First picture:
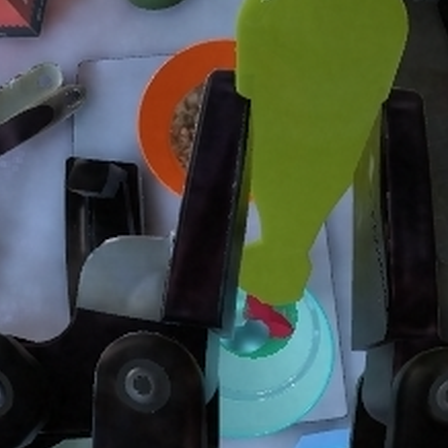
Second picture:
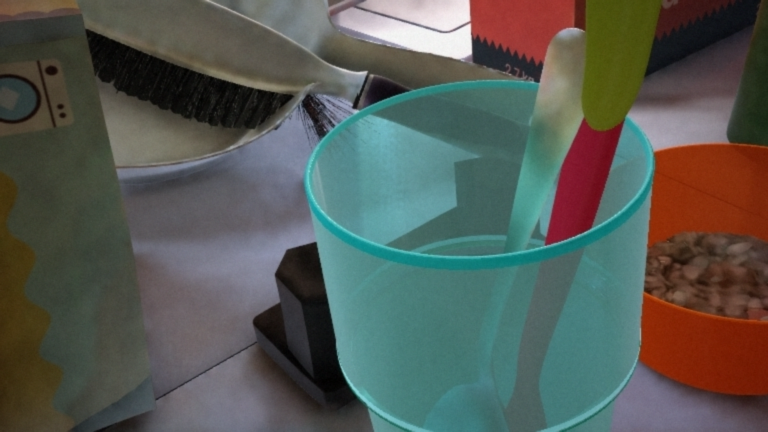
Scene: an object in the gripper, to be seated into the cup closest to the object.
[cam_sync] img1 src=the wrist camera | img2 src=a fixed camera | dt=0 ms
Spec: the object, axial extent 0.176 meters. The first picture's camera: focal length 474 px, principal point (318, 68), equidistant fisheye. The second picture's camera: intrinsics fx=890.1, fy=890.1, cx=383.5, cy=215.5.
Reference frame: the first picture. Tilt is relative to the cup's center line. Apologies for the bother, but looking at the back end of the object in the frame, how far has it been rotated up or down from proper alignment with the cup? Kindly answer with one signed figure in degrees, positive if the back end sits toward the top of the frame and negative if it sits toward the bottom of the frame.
+17°

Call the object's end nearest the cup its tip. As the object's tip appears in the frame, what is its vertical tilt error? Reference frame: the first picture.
Tip tilted down

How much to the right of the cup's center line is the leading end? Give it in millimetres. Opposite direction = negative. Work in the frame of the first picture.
+17.4

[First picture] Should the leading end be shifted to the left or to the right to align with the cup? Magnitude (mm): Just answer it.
Left, 17.4 mm

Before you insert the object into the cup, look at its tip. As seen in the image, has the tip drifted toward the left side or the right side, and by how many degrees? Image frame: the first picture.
The left side, 3 degrees

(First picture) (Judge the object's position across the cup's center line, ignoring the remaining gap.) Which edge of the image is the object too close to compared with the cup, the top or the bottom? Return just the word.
top

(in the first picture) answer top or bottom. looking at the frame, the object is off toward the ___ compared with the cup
top

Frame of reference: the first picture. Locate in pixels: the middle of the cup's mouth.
(236, 351)

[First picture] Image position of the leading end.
(276, 304)

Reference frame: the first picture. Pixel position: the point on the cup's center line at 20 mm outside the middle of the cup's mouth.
(233, 360)

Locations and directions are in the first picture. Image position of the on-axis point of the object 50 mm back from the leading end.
(284, 275)

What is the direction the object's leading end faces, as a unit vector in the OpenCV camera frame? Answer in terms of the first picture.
[-0.13, 0.64, 0.76]

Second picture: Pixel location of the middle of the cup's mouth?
(475, 156)

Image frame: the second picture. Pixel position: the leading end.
(594, 129)

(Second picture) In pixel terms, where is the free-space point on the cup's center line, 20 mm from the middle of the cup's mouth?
(470, 83)

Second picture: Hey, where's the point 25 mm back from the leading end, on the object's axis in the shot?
(625, 28)

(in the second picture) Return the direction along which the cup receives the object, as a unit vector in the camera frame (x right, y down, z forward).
[0.10, 0.83, 0.55]

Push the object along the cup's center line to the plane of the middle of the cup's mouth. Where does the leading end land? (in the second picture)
(593, 151)

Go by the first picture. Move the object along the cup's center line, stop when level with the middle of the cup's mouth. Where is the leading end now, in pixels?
(276, 303)

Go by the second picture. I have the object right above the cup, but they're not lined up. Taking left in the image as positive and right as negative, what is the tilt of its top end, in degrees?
-15°

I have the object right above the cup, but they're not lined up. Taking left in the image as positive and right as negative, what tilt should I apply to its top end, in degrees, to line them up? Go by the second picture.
15°
